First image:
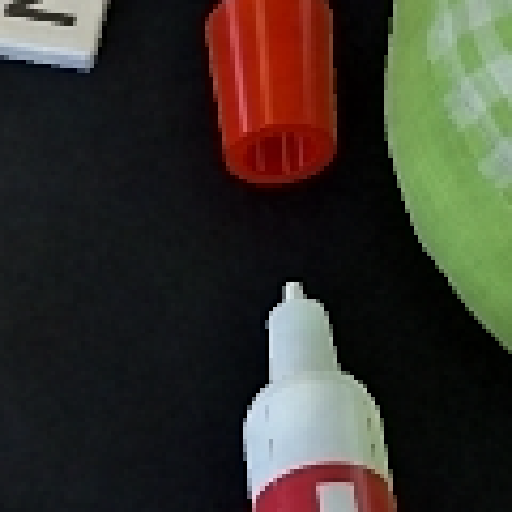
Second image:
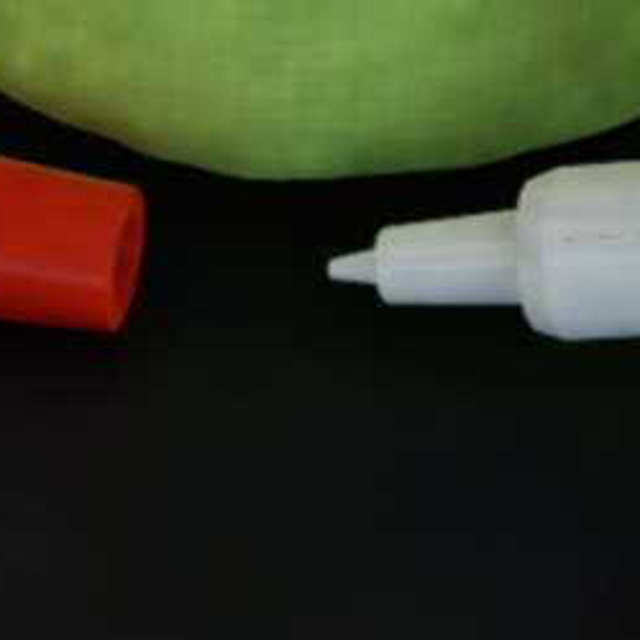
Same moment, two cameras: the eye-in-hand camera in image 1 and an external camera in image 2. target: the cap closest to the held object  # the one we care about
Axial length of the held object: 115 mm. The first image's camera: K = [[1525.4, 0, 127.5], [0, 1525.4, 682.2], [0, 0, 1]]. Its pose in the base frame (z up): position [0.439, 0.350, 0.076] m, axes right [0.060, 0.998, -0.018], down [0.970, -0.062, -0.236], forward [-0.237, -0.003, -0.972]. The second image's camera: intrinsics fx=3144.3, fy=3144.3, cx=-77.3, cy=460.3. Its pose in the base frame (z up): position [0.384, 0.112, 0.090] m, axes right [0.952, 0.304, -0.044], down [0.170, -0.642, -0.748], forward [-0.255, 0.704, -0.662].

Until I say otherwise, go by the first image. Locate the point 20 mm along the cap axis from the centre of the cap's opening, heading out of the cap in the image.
(292, 279)
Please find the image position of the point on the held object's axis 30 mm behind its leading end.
(315, 455)
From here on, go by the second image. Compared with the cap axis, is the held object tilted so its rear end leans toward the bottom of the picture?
no
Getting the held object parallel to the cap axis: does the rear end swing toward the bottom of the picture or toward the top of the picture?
down
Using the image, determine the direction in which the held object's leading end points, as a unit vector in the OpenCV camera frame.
[-0.90, 0.04, 0.43]
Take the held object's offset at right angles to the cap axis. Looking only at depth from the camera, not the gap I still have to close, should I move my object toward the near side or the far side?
Toward the far side.
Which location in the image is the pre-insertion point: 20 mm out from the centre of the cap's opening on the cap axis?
(305, 288)
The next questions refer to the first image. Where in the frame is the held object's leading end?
(292, 285)
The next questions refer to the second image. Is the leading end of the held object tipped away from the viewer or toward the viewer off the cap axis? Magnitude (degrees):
away, 10°
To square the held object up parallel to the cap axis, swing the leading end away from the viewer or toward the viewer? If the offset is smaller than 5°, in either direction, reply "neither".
toward
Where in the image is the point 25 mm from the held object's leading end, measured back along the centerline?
(561, 253)
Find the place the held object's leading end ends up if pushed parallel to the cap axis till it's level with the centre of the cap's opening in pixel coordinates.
(124, 236)
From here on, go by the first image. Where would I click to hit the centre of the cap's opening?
(280, 155)
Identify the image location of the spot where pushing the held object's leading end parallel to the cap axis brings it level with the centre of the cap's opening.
(279, 141)
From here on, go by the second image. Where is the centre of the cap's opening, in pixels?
(126, 259)
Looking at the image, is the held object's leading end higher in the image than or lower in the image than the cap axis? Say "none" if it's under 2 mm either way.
higher
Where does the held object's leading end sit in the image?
(330, 269)
